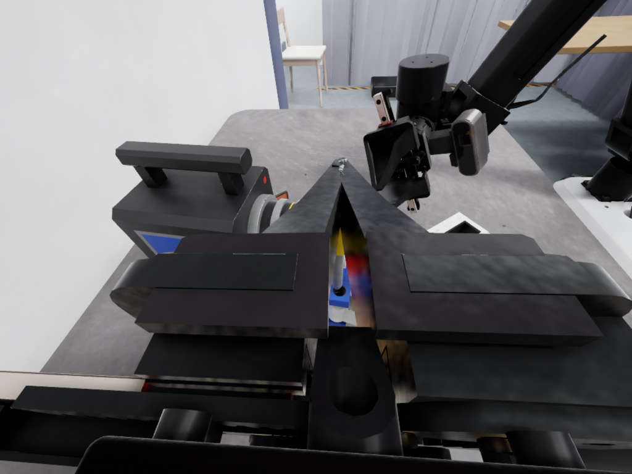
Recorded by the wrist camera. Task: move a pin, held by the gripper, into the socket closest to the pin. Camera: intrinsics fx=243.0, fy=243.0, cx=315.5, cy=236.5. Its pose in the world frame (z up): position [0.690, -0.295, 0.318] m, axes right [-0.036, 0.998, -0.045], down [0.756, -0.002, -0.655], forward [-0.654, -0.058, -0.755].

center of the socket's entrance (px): (339, 290)
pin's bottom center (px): (337, 287)
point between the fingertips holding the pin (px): (339, 173)
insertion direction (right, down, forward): [0.04, 0.65, 0.75]
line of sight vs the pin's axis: 26°
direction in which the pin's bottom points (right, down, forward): [0.06, 0.61, 0.79]
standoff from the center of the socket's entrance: 5 mm
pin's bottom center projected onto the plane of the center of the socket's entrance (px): (336, 290)
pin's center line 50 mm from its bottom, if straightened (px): (338, 242)
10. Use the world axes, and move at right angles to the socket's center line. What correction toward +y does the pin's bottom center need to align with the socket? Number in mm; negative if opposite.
2
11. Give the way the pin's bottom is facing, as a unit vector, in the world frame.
[-0.06, 0.01, -1.00]
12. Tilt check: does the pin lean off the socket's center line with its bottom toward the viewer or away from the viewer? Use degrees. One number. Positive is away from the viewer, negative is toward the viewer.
3
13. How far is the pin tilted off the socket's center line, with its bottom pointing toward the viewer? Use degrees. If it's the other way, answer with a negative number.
-3
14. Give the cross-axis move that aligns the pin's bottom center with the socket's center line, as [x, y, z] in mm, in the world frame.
[-0.2, 1.8, 0.0]
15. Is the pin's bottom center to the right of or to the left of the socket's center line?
left
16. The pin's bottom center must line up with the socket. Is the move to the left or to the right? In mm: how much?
right, 2 mm
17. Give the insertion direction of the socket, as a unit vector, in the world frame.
[0.00, 0.00, -1.00]
